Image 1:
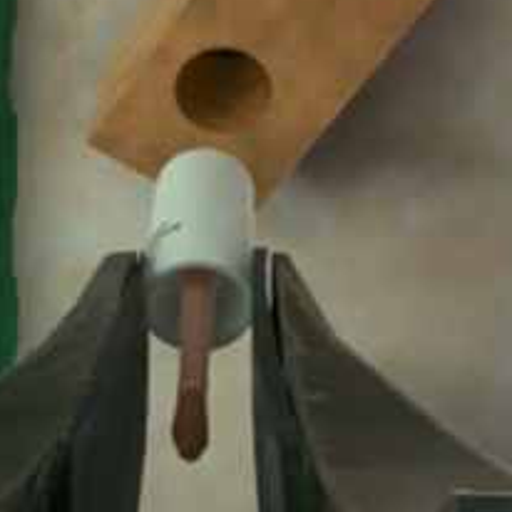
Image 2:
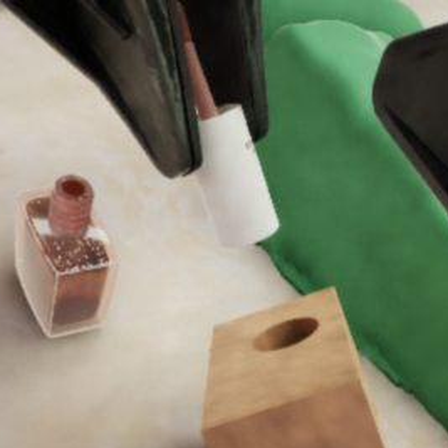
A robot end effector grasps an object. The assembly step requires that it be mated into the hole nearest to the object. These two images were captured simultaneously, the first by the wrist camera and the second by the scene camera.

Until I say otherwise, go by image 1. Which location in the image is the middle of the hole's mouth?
(223, 91)
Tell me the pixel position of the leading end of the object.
(205, 188)
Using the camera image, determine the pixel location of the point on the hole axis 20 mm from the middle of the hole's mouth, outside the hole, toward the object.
(221, 149)
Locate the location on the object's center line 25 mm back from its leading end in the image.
(199, 280)
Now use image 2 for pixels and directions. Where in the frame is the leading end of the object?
(249, 236)
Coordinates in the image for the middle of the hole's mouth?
(284, 334)
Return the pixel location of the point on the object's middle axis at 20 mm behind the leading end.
(223, 159)
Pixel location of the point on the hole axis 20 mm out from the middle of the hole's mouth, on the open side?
(257, 260)
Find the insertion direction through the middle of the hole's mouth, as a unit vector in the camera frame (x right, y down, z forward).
[0.34, 0.90, 0.27]
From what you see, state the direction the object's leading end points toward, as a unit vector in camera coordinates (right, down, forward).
[0.31, 0.90, 0.31]
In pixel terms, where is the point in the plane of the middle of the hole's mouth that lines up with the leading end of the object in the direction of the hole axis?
(283, 327)
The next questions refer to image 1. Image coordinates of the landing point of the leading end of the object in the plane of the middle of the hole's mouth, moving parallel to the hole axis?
(208, 112)
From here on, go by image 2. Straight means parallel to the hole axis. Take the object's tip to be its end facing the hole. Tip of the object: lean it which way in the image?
Right
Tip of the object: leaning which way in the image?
Left
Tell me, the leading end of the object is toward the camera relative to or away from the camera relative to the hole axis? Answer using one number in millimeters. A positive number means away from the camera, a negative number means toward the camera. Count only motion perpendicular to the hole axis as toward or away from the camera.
5.2
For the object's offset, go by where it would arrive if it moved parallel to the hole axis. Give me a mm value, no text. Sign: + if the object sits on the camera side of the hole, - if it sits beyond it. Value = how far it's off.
-5.2
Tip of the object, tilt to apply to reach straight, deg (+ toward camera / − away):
3°
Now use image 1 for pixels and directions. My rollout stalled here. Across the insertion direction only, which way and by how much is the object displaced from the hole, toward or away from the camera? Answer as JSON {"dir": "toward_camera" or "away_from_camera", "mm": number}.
{"dir": "away_from_camera", "mm": 4.5}
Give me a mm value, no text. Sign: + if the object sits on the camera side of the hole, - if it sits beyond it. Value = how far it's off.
-4.5
